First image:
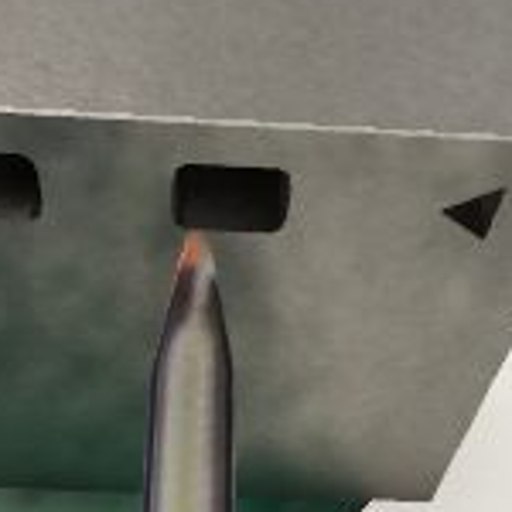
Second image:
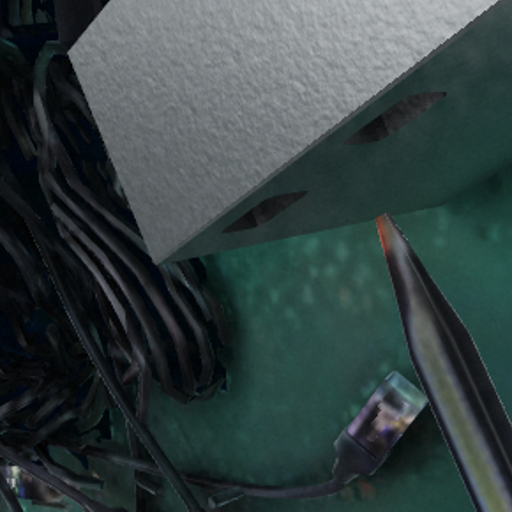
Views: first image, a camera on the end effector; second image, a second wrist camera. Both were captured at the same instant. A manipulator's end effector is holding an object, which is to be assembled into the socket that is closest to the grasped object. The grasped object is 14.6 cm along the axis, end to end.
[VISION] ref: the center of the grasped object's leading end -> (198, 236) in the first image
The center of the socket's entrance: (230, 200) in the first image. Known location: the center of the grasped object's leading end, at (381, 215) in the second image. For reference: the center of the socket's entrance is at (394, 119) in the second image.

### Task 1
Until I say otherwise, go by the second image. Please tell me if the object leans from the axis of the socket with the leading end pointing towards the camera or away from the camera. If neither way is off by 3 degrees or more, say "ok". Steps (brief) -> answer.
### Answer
If it were straight, the object would be seen about 80° from end-on
It's seen about 81° from end-on
Its tail end leans 81 - 80 = 1° away from the camera, so its leading end points towards the camera
Answer: ok
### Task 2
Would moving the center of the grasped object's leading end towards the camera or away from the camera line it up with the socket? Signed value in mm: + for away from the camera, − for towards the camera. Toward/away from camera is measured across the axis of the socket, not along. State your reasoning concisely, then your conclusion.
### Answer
The second image: leading end at (381, 215), socket at (394, 119)
The first image: leading end at (198, 236), socket at (230, 200)
Let g be the gap along the axis, d the offset away from the second image's camera, and s the offset to the right in the second image
s ≈ -7.1 mm
In the second image it looks 11.6 mm out along the axis: 0.97 g + 0.26 d + 0.01 s = 11.6
In the first image it looks -3.9 mm across the axis (right is positive): -0.67 d + 0.75 s = -3.9
Solving: g = 12.6 mm, d = -2.1 mm
Answer: 2.1
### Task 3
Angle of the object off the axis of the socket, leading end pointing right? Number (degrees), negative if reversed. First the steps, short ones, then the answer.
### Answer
Leading end at (381, 215)
30 mm back along its center line: (467, 408)
If it were straight, that would be at (464, 409)
The difference has a component of 2.7 px right
At about 7.08 px/mm, that's 2.7 / 7.08 = 0.4 mm
Its tail end leans asin(0.4 / 30) = 1° that way, so its leading end points left
Answer: -1
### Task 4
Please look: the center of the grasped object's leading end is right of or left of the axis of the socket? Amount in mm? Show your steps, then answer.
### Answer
Leading end at (381, 215), socket at (394, 119)
Gap along the axis ≈ 12.6 mm
Pushed straight in, it lands at (347, 135)
Its miss has a component of 49.4 px left
Scale that way ≈ 6.94 px/mm
Offset = 49.4 / 6.94 = 7.1 mm
Answer: left, 7.1 mm
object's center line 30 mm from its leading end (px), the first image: (190, 450)
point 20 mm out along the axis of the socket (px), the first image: (228, 322)
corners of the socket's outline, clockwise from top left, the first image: (172, 162), (295, 169), (284, 234), (171, 228)
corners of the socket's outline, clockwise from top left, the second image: (336, 146), (408, 93), (453, 90), (381, 141)
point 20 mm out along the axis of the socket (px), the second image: (448, 244)
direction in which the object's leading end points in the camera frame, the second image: [-0.40, -0.91, 0.04]
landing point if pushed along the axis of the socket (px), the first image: (200, 157)
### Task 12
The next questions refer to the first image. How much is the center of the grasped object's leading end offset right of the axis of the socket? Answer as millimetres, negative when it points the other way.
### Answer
-4.0
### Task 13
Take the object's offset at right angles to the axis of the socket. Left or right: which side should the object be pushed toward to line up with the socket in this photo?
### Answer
right
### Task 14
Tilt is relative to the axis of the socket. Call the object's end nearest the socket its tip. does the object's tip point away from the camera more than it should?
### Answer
no
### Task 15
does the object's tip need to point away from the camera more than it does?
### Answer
yes
